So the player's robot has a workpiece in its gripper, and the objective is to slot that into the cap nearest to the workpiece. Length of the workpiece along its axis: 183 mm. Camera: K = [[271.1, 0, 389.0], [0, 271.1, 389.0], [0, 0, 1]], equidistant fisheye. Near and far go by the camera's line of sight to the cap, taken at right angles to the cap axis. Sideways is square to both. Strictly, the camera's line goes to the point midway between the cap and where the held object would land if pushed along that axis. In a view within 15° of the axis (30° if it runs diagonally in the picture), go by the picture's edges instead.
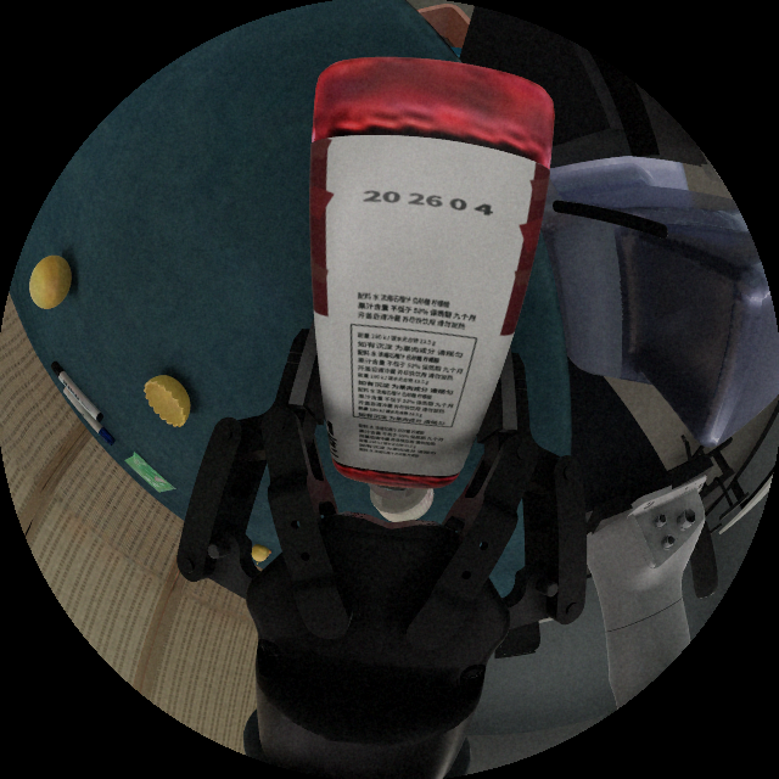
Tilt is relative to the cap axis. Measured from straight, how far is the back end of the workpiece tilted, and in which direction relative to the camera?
12.7°, toward the camera

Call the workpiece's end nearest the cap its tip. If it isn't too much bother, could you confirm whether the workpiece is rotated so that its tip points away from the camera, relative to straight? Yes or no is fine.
Yes

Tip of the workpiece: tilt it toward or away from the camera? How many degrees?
Toward, 12.7°

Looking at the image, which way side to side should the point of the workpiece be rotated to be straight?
Right
